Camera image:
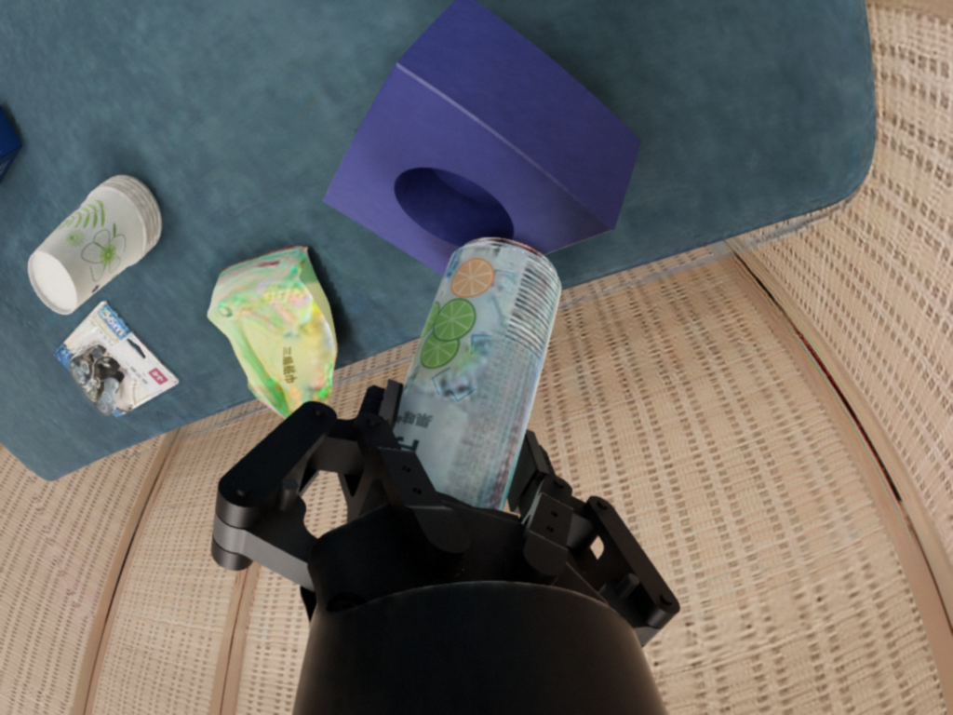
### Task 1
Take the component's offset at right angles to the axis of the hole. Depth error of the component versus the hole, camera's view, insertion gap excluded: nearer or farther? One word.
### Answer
farther
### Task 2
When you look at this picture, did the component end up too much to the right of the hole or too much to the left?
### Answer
right
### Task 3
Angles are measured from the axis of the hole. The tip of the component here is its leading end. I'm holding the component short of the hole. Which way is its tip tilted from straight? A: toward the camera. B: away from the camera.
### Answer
B
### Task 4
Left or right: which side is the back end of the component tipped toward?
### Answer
Right
